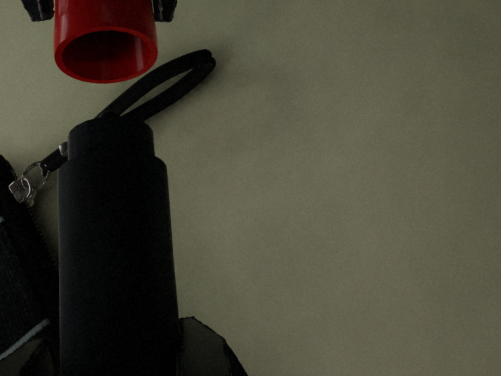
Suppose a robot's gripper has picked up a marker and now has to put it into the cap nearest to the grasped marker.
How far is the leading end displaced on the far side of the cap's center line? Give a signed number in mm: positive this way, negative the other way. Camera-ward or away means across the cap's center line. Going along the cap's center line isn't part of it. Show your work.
Leading end at (109, 111), cap at (106, 56)
Gap along the axis ≈ 11.0 mm
Pushed straight in, it lands at (106, 61)
Its miss has a component of 4.7 px away from the camera
Scale that way ≈ 2.96 px/mm
Offset = 4.7 / 2.96 = 1.6 mm
Answer: 1.6

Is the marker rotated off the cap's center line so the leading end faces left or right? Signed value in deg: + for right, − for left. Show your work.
Leading end at (109, 111)
30 mm back along its center line: (117, 274)
If it were straight, that would be at (118, 274)
The difference has a component of 1.7 px left
At about 6.23 px/mm, that's 1.7 / 6.23 = 0.3 mm
Its tail end leans asin(0.3 / 30) = 1° that way, so its leading end points right
Answer: 1
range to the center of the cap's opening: 13.1 cm
